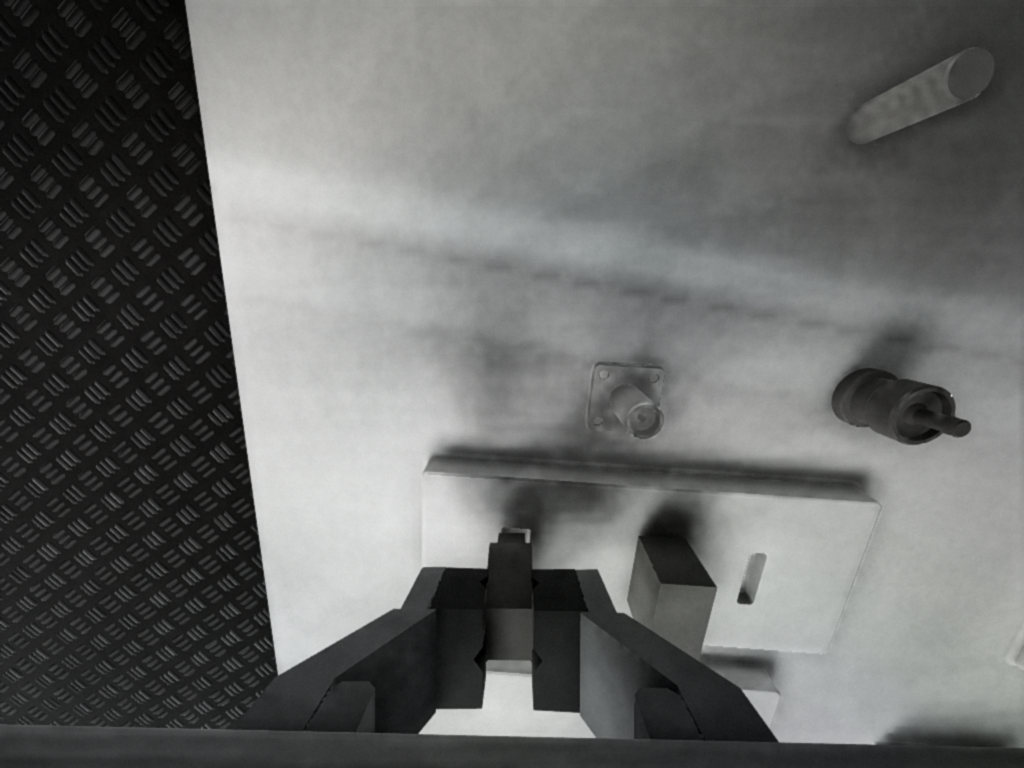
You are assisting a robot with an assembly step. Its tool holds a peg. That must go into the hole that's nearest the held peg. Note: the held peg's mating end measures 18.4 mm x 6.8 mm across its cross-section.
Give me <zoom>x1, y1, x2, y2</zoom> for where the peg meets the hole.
<zoom>350, 480, 630, 760</zoom>
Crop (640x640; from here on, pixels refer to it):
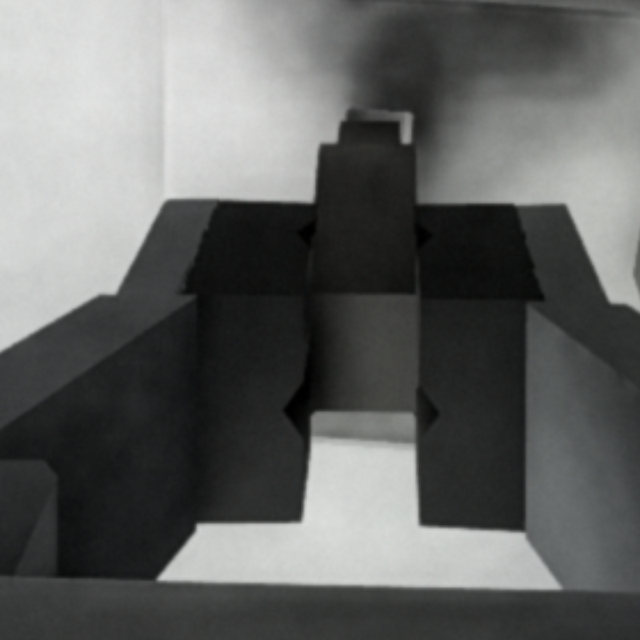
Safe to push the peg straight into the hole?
Not yet. Tilt the peg's back end 16° away from the camera, pivoting on its leading end. Roll it 4° clockwise, as seen from its back end. Then push it straight in.
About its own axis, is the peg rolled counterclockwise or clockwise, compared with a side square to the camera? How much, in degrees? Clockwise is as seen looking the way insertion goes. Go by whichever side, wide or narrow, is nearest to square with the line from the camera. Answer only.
Counterclockwise, 3°
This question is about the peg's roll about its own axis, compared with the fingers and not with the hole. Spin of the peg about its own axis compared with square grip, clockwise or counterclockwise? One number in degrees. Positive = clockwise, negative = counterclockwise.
0
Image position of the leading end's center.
(370,202)
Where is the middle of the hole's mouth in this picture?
(374,182)
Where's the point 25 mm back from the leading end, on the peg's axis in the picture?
(362,348)
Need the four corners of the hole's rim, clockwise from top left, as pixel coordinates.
(347,108), (412,113), (400,252), (337,247)
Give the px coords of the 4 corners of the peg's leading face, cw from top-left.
(340,120), (399,120), (400,284), (340,283)
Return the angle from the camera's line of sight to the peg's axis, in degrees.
26°
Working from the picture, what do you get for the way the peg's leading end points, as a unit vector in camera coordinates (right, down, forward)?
[0.02, 0.02, 1.00]
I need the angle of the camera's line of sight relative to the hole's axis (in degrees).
41°
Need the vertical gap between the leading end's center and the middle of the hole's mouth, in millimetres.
3 mm
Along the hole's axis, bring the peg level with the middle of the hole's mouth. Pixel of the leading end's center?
(370,180)
